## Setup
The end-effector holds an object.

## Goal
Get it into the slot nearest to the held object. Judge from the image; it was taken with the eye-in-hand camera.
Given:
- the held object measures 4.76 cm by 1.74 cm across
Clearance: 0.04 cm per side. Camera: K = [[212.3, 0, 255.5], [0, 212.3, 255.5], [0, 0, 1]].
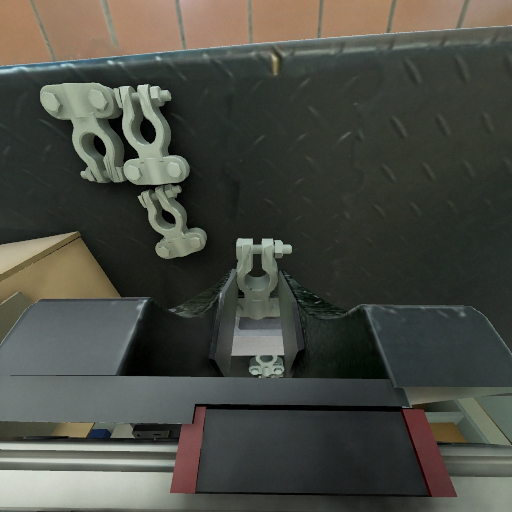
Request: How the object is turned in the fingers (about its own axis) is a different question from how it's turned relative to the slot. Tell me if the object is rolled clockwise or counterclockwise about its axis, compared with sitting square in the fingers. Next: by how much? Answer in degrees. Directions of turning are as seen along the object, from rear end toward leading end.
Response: 1° counterclockwise
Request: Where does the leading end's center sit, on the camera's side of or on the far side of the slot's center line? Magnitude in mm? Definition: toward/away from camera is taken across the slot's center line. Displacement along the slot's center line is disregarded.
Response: 1.0 mm to the camera's side
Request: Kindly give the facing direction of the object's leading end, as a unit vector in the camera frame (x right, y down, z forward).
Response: [0.00, 0.85, 0.53]
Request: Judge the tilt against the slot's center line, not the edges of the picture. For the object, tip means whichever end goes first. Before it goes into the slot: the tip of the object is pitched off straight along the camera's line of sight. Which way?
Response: Toward the lens
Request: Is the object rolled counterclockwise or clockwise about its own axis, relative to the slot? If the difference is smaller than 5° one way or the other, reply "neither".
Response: neither
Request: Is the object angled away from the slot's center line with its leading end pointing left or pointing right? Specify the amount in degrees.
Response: 0°
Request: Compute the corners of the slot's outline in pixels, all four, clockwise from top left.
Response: [237, 309], [294, 308], [297, 329], [235, 329]
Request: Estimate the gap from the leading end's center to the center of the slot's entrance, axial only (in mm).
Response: 12.8
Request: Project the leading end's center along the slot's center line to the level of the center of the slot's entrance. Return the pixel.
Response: [256, 319]
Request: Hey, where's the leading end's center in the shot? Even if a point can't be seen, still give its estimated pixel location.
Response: [256, 311]
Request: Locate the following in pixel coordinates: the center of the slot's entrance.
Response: [266, 318]
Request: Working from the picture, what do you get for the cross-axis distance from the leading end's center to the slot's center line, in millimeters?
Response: 7.6
